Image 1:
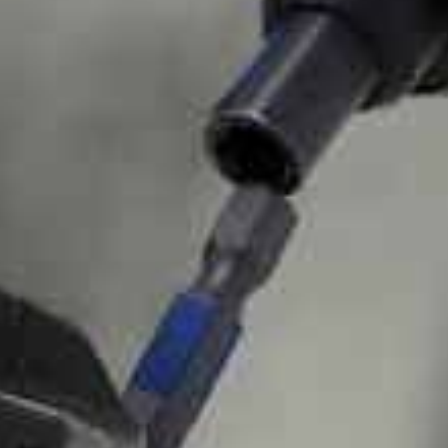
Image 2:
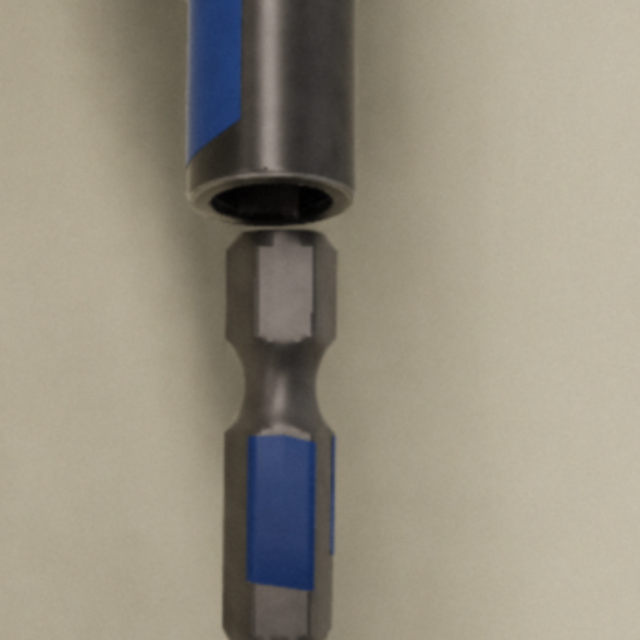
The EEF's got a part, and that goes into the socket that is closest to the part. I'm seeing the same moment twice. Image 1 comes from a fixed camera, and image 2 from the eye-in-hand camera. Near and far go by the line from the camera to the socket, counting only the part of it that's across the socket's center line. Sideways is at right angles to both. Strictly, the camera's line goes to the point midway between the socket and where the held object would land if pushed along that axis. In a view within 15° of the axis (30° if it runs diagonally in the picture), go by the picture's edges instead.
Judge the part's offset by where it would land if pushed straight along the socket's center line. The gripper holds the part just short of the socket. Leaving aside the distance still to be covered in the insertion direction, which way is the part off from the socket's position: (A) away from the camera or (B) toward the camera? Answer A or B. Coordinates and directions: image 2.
A

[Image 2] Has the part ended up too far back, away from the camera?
Yes

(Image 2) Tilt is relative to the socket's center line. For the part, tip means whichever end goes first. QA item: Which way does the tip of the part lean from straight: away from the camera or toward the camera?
The tip leans 11° toward the camera.

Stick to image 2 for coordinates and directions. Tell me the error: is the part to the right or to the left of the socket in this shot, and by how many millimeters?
To the right, 0.6 millimeters

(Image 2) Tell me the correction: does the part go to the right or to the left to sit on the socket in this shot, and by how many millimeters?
To the left, 0.6 millimeters
